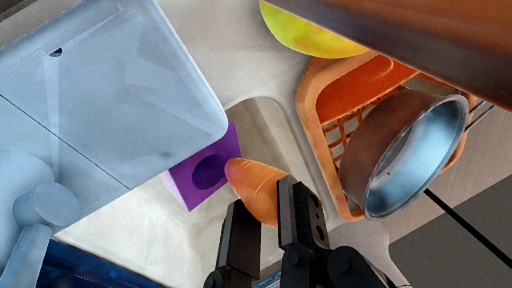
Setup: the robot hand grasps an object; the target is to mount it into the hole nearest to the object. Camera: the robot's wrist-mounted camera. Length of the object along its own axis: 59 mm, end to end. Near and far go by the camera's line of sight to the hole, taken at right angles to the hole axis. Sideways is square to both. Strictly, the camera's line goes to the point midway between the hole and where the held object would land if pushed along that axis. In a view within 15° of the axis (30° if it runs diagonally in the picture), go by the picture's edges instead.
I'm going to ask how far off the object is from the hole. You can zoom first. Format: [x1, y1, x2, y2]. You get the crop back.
[180, 100, 320, 240]
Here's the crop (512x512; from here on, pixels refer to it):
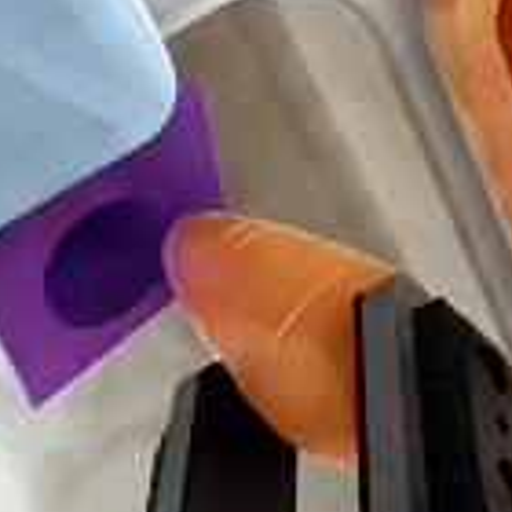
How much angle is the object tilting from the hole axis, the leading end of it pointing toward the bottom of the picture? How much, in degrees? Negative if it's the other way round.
0
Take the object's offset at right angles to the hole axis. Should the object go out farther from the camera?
No
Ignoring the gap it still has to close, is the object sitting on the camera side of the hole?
No
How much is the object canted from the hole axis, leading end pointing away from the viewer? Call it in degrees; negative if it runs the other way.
1
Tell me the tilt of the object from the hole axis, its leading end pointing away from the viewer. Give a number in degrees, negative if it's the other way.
1
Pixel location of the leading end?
[175, 232]
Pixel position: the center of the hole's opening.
[111, 262]
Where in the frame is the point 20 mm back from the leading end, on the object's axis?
[249, 286]
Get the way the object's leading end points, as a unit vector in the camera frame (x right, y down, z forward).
[-0.70, -0.41, 0.59]
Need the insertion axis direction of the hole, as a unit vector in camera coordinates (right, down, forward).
[-0.70, -0.43, 0.57]
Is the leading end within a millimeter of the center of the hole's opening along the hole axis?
Yes
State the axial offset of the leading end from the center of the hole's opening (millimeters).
0
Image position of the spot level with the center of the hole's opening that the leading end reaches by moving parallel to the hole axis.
[174, 231]
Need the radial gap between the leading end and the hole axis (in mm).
14
